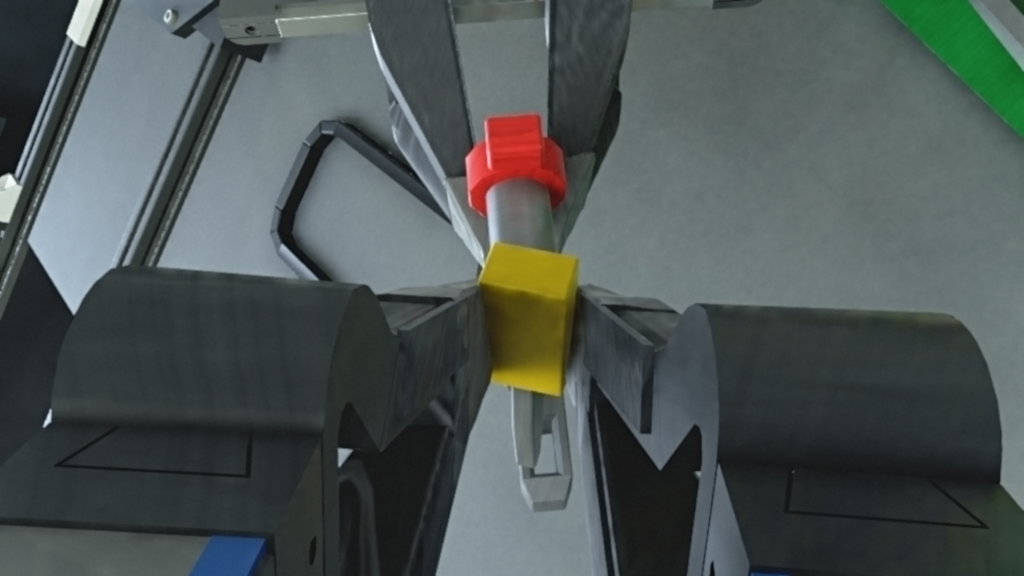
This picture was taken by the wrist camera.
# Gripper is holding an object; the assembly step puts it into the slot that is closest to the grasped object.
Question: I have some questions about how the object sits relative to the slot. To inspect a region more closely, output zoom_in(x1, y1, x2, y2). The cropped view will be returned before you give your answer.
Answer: zoom_in(380, 316, 640, 576)
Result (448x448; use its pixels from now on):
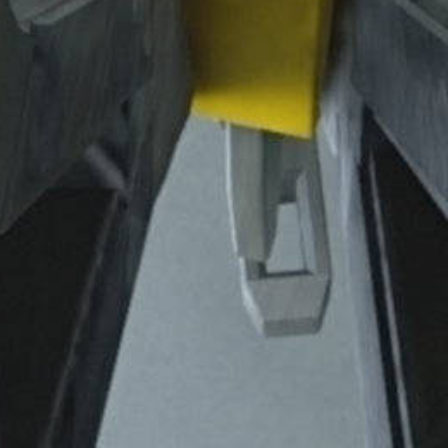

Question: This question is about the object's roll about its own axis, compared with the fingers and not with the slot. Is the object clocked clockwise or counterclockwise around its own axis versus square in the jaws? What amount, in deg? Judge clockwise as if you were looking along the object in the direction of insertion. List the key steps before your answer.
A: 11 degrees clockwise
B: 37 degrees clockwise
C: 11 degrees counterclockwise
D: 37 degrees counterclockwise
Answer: Across its leading end, its midline runs from (238, 240) to (273, 248)
Square in the fingers, that would run from (238, 243) to (273, 245)
So it's rolled about 11° clockwise
Answer: A

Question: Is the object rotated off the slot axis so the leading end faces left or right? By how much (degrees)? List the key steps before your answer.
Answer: Leading end at (255, 244)
30 mm back along its center line: (256, 60)
If it were straight, that would be at (252, 129)
The difference has a component of 3.9 px right
At about 12.0 px/mm, that's 3.9 / 12.0 = 0.3 mm
Its tail end leans asin(0.3 / 30) = 1° that way, so its leading end points left
Answer: 1 degree left

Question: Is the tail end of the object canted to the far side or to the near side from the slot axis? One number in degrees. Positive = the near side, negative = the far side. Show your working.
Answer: Leading end at (255, 244)
30 mm back along its center line: (256, 60)
If it were straight, that would be at (252, 129)
The difference has a component of 73.1 px to the far side
At about 11.08 px/mm, that's 73.1 / 11.08 = 6.6 mm
Its tail end leans asin(6.6 / 30) = 13° that way, so its leading end points to the near side
Answer: -13

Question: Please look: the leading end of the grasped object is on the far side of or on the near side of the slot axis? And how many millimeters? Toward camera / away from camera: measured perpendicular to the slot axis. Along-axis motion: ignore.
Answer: 3.6 mm to the near side

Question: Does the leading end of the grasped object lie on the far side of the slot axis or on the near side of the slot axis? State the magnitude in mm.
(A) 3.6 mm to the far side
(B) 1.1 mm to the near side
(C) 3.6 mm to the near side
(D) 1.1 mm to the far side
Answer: C

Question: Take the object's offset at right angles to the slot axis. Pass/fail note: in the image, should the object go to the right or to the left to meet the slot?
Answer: To the right

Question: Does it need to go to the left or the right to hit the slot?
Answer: right

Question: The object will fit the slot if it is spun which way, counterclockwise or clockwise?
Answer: counterclockwise

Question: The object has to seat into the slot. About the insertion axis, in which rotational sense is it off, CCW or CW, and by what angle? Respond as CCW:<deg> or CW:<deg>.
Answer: CW:19

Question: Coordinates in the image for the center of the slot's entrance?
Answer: (282, 222)

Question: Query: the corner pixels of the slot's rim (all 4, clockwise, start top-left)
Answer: (255, 177), (299, 174), (310, 269), (264, 272)

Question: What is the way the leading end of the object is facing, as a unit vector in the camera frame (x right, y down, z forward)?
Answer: [0.01, 0.65, 0.76]

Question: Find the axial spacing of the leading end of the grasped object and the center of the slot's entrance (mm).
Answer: 4.0

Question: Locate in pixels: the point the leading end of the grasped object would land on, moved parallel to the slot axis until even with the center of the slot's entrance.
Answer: (256, 256)

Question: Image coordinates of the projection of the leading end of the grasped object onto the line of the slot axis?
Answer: (282, 209)

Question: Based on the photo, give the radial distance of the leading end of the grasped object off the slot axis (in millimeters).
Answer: 4.4
